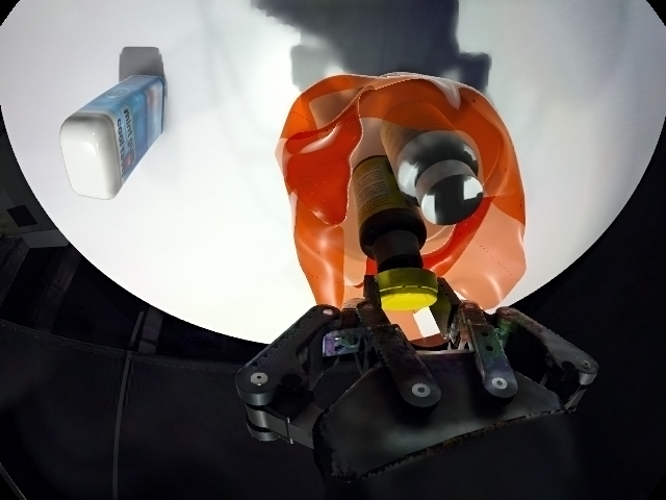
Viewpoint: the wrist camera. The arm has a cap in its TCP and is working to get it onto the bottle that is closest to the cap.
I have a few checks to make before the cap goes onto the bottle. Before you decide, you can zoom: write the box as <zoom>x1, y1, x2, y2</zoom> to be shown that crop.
<zoom>340, 210, 470, 340</zoom>
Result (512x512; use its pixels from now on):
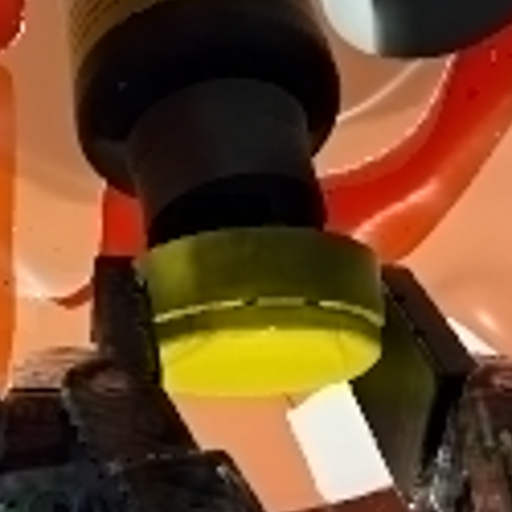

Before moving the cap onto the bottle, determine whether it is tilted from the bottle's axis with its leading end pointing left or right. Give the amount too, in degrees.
right, 9°

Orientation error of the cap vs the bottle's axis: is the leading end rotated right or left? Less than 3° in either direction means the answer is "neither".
right

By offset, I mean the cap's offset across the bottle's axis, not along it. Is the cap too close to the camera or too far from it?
Too close

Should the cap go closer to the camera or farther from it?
Farther

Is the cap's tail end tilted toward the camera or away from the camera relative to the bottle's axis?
away
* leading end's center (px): [252, 274]
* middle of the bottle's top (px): [237, 232]
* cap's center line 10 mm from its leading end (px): [255, 336]
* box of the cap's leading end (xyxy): [125, 226, 379, 312]
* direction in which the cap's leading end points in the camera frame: [0.05, -0.90, 0.43]
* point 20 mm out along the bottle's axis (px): [259, 335]
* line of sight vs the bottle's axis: 56°

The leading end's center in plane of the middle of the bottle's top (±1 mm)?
no
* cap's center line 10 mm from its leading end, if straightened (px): [264, 329]
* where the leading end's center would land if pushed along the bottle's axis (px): [236, 204]
